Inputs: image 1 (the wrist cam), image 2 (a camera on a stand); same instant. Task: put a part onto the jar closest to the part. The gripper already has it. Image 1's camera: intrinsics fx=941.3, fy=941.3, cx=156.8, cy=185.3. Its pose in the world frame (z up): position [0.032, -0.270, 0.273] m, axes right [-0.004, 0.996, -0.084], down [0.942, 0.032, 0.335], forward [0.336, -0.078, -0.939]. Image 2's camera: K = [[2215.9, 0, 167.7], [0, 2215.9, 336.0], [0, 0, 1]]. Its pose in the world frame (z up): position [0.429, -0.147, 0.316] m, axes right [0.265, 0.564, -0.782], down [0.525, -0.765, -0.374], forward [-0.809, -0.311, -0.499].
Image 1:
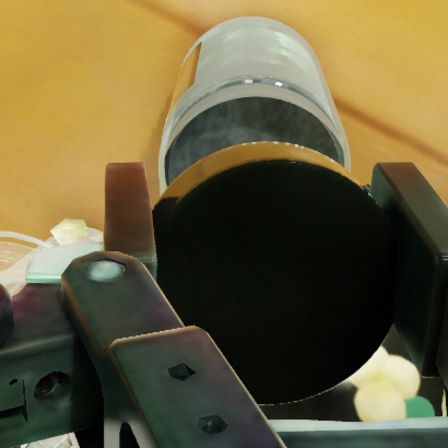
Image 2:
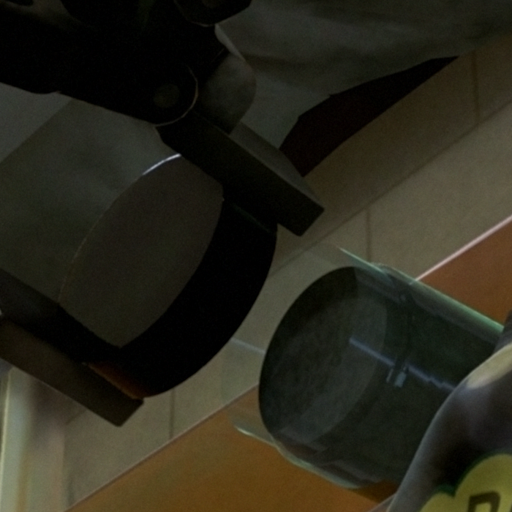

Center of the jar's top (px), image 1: (254, 176)
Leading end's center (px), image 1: (261, 260)
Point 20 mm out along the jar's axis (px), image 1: (255, 209)
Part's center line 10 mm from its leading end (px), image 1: (270, 281)
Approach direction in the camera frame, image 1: [0.08, -0.33, 0.94]
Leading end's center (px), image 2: (189, 292)
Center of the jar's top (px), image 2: (320, 354)
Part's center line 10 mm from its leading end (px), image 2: (149, 263)
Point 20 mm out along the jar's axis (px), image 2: (240, 314)
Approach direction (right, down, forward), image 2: [0.78, 0.37, 0.50]
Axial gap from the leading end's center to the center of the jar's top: 34.4 mm
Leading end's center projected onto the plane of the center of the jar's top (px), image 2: (331, 362)
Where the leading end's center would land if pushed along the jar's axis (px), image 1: (258, 195)
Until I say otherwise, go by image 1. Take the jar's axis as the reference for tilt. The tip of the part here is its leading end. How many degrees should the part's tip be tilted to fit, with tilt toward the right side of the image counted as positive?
8°
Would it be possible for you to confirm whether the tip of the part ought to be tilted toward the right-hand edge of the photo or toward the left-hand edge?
It ought to be tilted toward the right-hand edge.
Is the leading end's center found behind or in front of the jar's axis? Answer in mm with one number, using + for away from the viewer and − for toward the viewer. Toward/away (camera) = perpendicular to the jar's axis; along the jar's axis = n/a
+4.4
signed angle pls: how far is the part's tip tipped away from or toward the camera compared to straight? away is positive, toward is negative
+3°
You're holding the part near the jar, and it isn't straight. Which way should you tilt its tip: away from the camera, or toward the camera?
toward
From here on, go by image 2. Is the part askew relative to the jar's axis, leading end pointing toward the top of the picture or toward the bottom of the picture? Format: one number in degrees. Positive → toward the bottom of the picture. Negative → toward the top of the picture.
+8
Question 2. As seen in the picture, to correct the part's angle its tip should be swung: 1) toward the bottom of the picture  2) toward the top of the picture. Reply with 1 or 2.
2
